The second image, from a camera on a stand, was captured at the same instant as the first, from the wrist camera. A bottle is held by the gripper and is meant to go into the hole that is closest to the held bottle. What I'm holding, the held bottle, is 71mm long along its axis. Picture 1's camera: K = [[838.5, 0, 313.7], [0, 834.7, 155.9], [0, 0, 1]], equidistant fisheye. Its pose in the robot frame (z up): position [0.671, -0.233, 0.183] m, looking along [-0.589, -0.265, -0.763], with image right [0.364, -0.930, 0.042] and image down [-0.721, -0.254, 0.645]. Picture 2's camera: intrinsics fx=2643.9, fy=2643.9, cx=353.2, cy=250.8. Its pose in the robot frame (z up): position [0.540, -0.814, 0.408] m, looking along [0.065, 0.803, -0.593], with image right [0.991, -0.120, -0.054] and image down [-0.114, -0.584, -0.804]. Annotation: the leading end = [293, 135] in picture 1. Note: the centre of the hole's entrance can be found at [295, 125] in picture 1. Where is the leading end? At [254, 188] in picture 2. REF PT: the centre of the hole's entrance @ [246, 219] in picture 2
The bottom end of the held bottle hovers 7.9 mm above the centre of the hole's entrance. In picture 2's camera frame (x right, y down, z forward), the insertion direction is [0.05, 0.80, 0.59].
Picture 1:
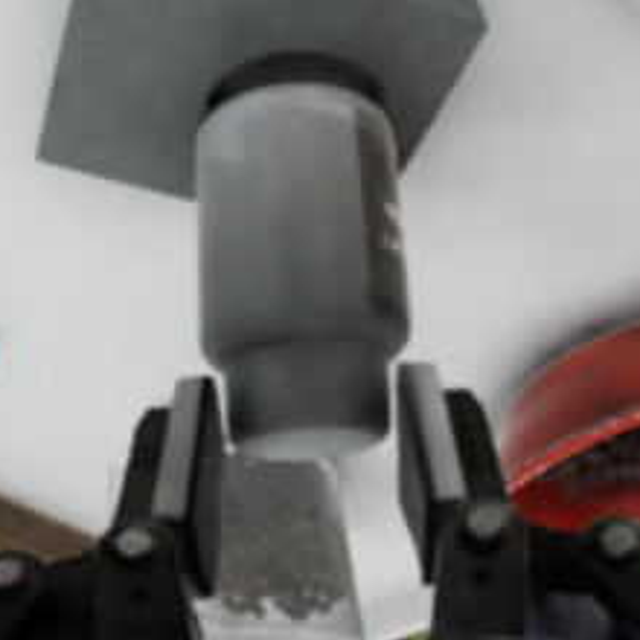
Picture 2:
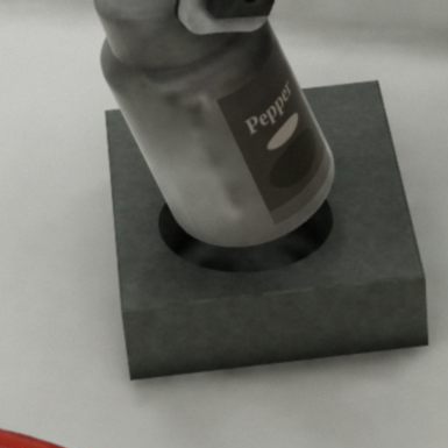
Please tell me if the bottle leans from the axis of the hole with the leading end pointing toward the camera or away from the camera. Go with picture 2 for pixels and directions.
Away

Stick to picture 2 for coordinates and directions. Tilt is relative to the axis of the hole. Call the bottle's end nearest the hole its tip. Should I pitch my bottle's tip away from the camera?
No.
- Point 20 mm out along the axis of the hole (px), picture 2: [239, 153]
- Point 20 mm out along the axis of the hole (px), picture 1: [297, 181]

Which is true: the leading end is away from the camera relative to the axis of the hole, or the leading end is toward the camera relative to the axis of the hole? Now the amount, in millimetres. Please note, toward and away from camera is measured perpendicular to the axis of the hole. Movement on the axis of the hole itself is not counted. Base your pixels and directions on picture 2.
Away, 1.7 mm

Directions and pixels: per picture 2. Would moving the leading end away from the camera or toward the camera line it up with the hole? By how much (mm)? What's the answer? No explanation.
Toward, 1.7 mm

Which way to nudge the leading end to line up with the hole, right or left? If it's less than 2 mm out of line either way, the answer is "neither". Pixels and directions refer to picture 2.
Left

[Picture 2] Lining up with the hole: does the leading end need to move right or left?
Left
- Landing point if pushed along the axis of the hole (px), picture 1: [292, 114]

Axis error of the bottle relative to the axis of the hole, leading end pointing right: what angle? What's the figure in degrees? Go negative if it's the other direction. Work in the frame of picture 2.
14.2

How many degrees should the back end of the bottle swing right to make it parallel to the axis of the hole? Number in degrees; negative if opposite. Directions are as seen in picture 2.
14.2
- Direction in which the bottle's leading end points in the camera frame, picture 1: [-0.06, -0.83, 0.56]
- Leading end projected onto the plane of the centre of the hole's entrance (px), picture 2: [257, 214]
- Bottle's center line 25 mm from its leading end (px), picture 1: [298, 231]
